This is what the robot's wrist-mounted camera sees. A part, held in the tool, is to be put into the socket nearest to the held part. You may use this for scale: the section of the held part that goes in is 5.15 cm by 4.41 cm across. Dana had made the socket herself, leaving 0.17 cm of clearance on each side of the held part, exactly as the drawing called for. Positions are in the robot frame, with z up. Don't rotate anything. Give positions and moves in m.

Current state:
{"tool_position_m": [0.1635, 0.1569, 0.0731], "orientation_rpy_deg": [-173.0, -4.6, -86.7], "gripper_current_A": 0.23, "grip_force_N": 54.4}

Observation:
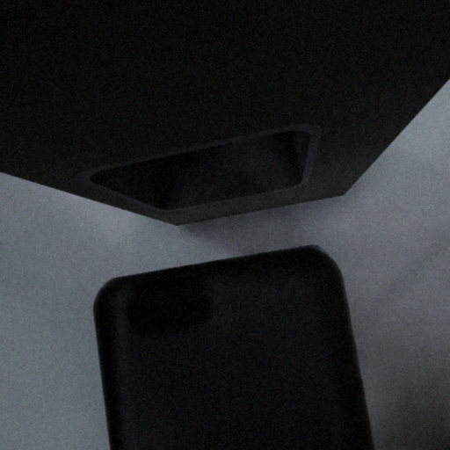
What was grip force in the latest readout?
54.4 N
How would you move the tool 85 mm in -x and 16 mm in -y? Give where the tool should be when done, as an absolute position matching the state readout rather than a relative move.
[0.0785, 0.1409, 0.0731]
